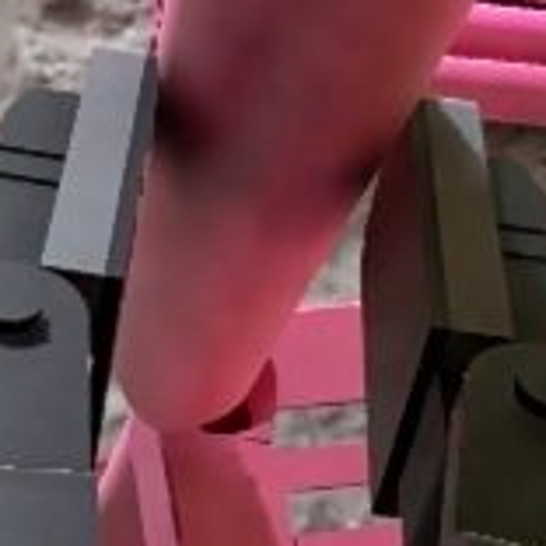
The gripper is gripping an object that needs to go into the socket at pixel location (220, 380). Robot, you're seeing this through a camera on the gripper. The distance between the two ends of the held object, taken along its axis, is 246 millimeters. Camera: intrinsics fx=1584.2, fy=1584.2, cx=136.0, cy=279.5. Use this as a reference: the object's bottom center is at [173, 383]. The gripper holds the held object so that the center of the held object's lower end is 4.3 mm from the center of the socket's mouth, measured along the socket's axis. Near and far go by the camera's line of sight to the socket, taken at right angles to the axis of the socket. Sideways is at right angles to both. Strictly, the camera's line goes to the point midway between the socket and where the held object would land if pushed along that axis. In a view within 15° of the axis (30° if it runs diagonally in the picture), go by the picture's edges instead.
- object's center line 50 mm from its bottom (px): [199, 311]
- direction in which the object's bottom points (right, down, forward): [-0.05, 0.28, 0.96]
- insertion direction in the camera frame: [-0.15, 0.41, 0.90]
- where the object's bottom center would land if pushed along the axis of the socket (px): [169, 391]
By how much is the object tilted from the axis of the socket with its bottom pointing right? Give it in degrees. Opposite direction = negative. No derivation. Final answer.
+1
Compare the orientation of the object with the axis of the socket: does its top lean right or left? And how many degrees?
left, 1 deg
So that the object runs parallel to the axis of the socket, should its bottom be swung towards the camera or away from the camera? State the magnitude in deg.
towards, 10 deg
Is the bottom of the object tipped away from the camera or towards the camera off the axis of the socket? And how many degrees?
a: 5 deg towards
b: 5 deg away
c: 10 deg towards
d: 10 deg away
d
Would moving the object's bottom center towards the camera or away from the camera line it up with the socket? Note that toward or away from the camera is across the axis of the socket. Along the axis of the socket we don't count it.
away
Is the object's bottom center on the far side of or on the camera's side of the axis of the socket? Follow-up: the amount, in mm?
camera's side, 6.9 mm
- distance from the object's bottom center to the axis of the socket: 10.1 mm
